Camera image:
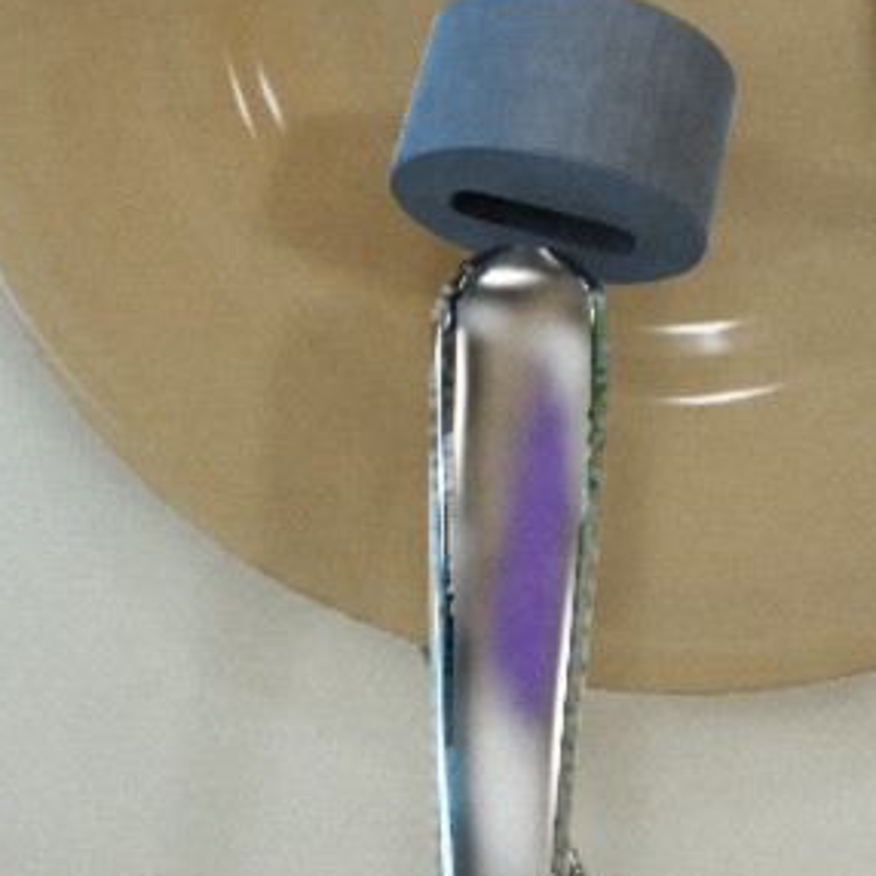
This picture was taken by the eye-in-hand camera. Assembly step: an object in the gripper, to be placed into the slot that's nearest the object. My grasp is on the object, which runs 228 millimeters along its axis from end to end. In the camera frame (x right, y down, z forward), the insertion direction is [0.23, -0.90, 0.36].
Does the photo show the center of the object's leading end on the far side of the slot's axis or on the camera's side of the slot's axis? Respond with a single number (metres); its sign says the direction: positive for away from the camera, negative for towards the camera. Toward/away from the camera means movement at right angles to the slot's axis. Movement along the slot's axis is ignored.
-0.0059
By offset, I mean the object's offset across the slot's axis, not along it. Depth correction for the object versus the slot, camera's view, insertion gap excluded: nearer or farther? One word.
farther
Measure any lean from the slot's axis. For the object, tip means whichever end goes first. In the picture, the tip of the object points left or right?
left
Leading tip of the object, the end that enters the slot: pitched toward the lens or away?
Toward the lens
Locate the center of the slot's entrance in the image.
(544, 222)
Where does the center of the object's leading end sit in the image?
(525, 250)
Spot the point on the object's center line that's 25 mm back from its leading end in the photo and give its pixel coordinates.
(516, 485)
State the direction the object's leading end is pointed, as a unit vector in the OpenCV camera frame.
[0.04, -0.95, 0.31]
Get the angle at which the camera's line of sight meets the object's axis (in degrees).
74
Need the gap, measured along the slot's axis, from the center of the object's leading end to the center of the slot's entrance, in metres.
0.0060
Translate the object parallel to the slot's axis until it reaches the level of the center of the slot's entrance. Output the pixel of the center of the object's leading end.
(538, 201)
